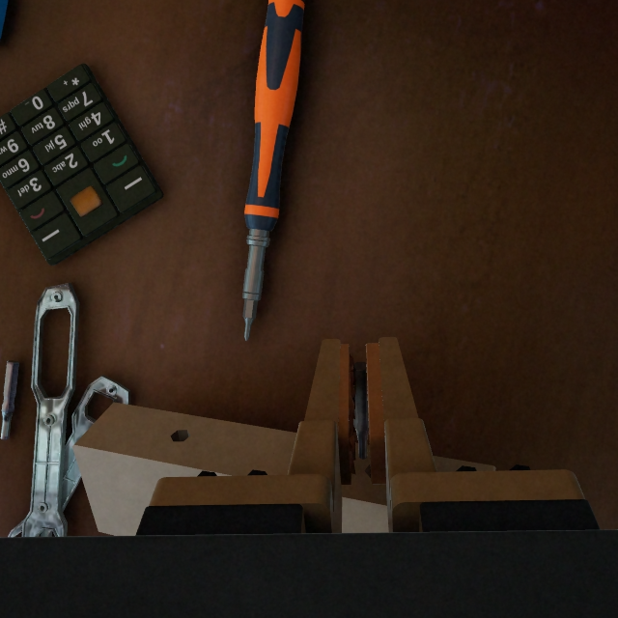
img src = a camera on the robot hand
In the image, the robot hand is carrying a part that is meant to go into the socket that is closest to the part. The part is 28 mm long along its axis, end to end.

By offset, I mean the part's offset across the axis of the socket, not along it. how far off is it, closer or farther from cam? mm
farther, 1.9 mm

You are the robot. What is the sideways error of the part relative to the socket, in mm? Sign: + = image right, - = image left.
-3.1 mm

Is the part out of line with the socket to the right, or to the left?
left
